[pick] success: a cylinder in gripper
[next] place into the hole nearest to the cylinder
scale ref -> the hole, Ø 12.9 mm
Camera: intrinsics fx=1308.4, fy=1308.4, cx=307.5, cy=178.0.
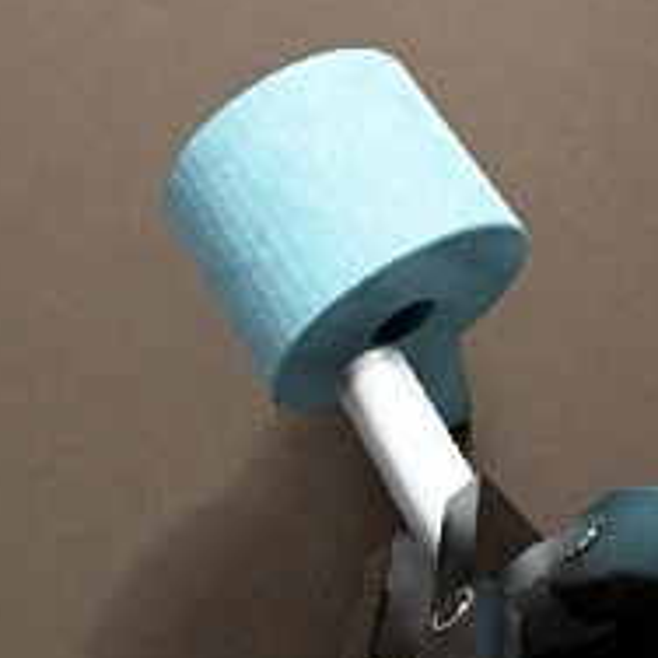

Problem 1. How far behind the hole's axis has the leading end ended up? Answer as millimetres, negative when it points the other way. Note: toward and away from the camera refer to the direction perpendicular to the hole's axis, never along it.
-8.0

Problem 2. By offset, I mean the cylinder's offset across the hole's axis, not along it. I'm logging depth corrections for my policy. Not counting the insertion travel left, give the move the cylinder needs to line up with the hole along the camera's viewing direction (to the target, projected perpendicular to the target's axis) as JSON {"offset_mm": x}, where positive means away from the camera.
{"offset_mm": 8.0}

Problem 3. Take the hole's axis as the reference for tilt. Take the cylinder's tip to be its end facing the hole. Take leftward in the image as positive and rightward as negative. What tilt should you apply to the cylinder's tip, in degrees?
3°

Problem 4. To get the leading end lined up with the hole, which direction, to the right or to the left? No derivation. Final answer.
Right

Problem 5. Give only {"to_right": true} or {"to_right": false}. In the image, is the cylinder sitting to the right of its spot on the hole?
{"to_right": false}

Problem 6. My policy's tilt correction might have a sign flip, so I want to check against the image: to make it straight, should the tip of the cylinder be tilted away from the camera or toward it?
The tip should be tilted toward the camera.
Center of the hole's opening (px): (403, 322)
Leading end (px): (368, 371)
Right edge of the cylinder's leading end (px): (400, 351)
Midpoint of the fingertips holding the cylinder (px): (472, 567)
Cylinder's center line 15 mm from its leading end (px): (410, 445)

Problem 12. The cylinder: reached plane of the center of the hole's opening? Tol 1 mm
No
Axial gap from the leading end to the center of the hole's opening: 6.4 mm
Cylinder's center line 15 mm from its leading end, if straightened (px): (417, 448)
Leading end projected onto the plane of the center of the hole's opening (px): (348, 339)
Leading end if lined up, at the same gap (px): (424, 352)
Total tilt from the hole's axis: 12°
